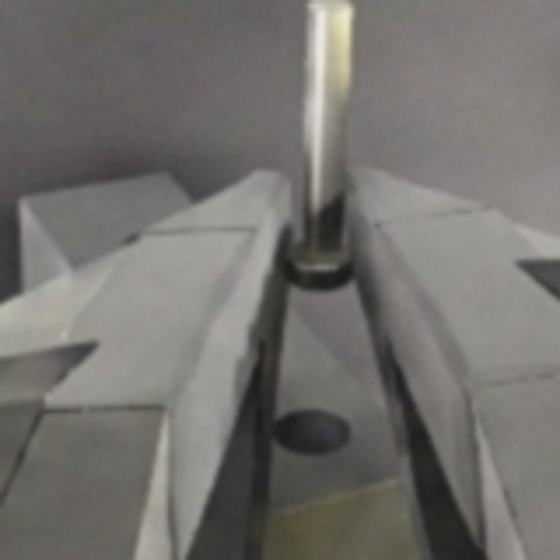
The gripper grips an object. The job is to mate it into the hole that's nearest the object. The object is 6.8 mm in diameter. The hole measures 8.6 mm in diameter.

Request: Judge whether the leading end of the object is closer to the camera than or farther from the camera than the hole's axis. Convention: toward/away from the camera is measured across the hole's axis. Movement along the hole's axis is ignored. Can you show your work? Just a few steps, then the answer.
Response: Leading end at (319, 278), hole at (311, 431)
Gap along the axis ≈ 21.2 mm
Pushed straight in, it lands at (313, 459)
Its miss has a component of 27.4 px closer to the camera
Scale that way ≈ 5.43 px/mm
Offset = 27.4 / 5.43 = 5.0 mm
Final answer: Closer
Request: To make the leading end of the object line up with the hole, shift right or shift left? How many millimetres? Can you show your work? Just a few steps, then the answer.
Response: Leading end at (319, 278), hole at (311, 431)
Gap along the axis ≈ 21.2 mm
Pushed straight in, it lands at (313, 459)
Its miss has a component of 2.5 px right
Scale that way ≈ 9.46 px/mm
Offset = 2.5 / 9.46 = 0.3 mm
Final answer: 0.3 mm left
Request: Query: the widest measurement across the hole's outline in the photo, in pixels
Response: 80
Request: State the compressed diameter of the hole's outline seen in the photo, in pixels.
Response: 45
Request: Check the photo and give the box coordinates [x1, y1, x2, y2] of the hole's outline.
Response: [272, 409, 351, 454]
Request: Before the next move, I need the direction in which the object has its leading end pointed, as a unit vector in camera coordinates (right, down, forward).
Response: [-0.03, 0.95, 0.32]
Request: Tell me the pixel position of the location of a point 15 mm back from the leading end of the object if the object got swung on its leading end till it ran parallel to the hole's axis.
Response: (323, 140)
